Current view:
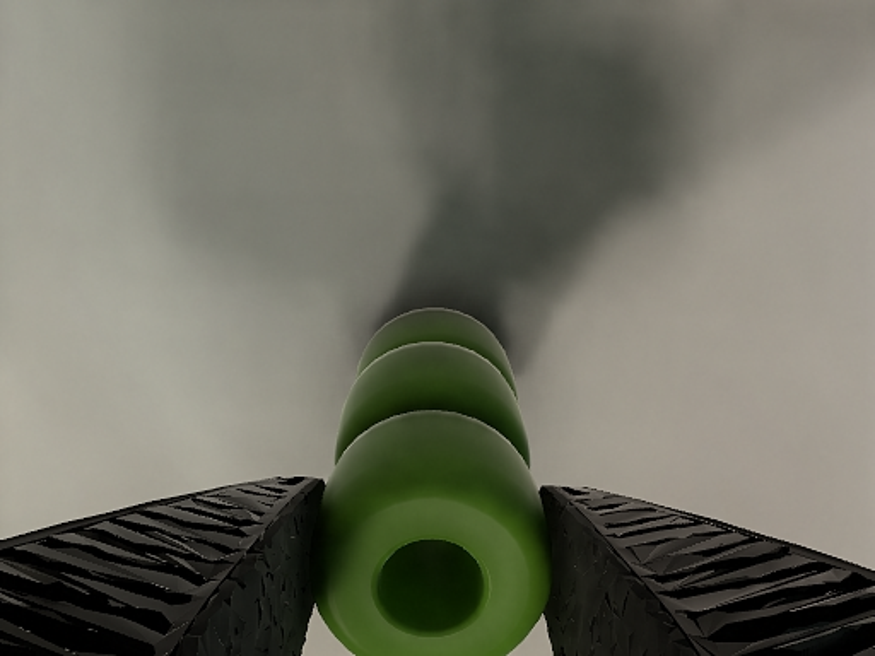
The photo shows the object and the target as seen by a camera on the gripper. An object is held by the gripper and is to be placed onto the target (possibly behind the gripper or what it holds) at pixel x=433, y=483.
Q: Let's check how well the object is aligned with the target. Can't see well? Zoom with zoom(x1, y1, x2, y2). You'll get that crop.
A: zoom(240, 286, 610, 656)
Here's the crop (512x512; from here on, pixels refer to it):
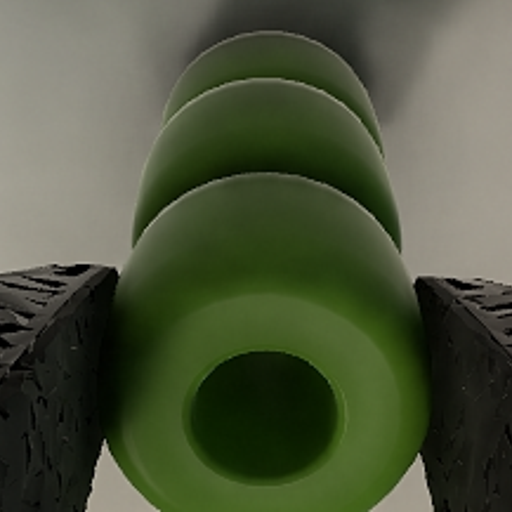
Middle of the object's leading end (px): (264, 293)
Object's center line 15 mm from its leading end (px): (265, 386)
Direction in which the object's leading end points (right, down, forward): [-0.01, -0.30, 0.95]
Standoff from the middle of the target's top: 2.6 mm
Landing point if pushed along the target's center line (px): (264, 278)
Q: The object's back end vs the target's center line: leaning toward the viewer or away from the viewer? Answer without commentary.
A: Toward
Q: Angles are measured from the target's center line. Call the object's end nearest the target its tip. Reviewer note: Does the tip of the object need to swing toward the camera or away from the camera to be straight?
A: The tip needs to swing 5° toward the camera.
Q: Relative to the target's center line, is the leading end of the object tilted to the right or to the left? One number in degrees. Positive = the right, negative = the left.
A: 1
